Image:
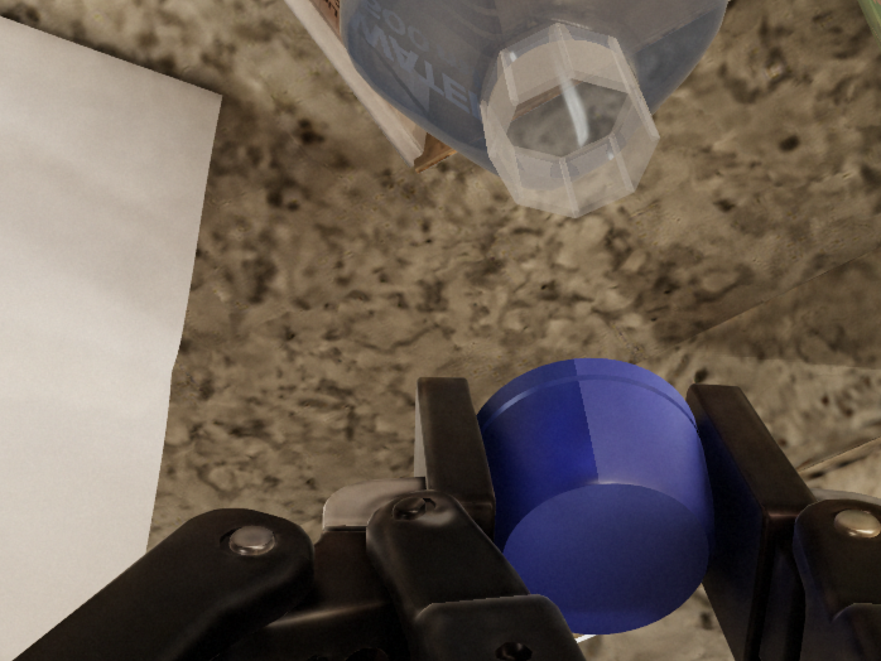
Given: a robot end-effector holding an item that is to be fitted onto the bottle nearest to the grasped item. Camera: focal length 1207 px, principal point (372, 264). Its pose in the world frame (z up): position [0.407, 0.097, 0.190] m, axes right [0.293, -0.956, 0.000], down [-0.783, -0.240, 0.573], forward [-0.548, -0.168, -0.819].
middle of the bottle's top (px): (573, 146)
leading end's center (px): (579, 448)
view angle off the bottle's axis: 30.7 degrees
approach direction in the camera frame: [0.00, -0.57, 0.82]
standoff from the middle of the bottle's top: 42.1 mm
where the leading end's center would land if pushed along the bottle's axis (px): (543, 270)
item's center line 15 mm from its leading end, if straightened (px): (596, 531)
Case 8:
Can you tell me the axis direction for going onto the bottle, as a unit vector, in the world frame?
[0.00, 0.00, -1.00]
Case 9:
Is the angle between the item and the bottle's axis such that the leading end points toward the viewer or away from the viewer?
away
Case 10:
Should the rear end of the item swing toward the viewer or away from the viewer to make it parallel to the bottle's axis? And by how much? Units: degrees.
4.1 degrees away
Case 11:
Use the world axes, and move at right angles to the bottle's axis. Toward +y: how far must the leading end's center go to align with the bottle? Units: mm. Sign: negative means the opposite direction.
4.3
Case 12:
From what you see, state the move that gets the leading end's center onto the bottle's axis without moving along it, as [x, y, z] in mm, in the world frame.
[23.2, 4.3, 0.0]
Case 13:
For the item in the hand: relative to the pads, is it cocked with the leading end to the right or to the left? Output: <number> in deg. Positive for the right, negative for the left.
-0.2
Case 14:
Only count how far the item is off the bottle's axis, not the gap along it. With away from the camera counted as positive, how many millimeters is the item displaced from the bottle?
21.8 mm
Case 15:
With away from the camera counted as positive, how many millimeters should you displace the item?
-21.8 mm
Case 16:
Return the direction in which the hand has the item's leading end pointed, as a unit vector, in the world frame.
[-0.07, -0.03, -1.00]
